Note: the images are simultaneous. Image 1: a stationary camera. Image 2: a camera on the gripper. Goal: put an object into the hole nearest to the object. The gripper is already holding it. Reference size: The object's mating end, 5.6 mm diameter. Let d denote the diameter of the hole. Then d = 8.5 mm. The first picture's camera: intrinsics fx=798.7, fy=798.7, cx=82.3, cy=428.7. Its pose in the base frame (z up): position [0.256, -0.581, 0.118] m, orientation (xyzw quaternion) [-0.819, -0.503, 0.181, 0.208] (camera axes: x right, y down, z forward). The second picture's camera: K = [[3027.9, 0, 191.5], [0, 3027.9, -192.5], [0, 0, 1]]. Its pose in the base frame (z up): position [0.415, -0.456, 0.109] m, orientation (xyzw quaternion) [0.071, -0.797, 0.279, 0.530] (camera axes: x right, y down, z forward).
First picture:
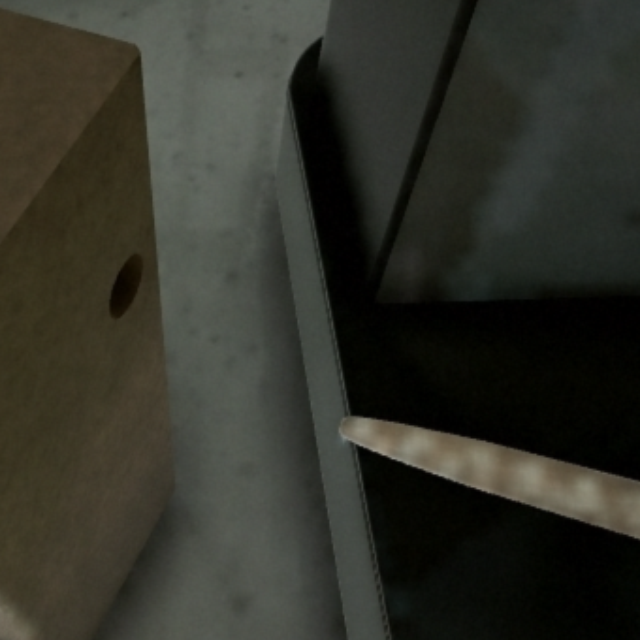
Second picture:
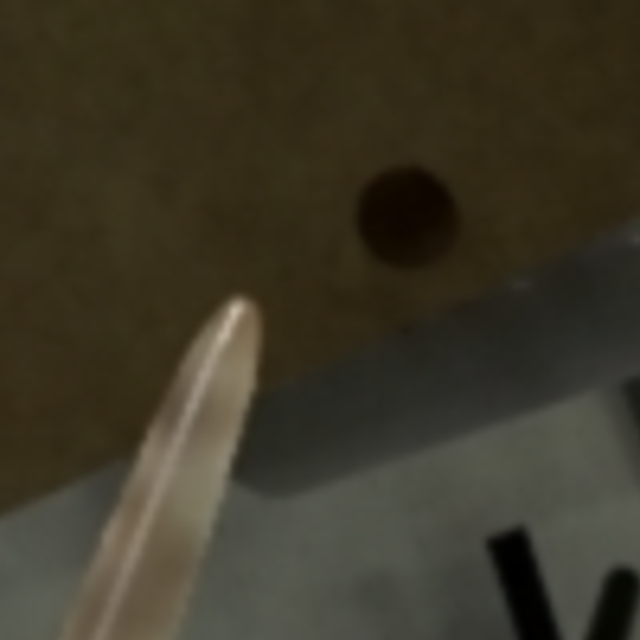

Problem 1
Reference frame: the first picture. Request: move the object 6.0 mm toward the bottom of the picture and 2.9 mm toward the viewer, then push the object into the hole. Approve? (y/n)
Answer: No. That move goes the wrong way. Tilt the object's back end 7 degrees toward the bottom of the picture and 2 degrees away from the viewer, pivoting on its leading end. Shift the object 6.0 mm toward the top of the picture and 2.9 mm toward the viewer. Then guide it straight in.
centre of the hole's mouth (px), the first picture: (126, 286)
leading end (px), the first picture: (341, 425)
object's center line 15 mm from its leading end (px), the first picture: (478, 464)
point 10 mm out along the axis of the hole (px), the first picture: (199, 314)
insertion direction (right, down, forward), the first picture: [-0.86, -0.39, 0.33]
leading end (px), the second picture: (241, 311)
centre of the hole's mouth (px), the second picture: (407, 218)
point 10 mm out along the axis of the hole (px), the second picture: (383, 251)
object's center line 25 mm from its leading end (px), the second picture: (195, 433)
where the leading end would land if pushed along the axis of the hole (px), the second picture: (328, 207)
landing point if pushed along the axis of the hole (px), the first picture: (116, 333)
